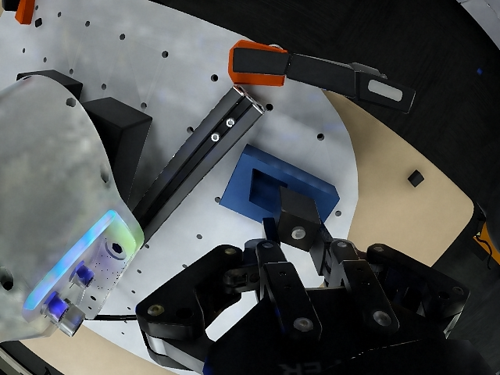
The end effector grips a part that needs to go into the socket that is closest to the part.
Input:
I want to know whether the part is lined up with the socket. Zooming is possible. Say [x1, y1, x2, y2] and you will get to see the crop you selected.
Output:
[220, 130, 350, 260]
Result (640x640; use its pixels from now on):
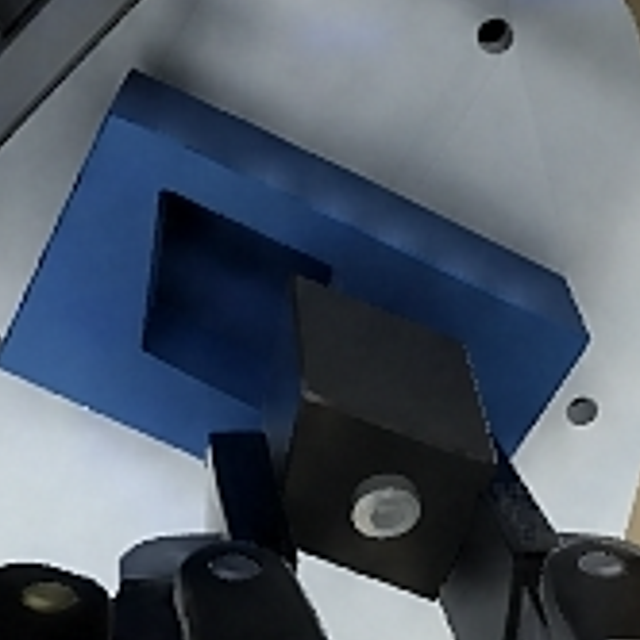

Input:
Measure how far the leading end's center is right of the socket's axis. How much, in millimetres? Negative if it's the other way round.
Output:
16

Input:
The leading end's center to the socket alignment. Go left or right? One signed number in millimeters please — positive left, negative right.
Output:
16

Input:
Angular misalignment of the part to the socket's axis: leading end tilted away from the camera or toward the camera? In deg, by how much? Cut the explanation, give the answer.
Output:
Toward, 10°

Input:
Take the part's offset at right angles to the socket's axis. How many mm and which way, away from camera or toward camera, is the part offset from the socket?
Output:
7 mm away from the camera.

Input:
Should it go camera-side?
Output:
Yes.

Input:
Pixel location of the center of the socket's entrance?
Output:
[235, 315]

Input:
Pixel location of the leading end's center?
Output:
[355, 379]

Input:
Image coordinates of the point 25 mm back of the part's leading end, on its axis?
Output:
[376, 509]

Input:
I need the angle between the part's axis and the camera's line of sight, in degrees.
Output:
39°

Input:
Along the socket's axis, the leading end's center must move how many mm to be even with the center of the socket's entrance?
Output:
4 mm

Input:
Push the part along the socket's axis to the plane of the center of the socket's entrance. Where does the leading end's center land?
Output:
[355, 365]
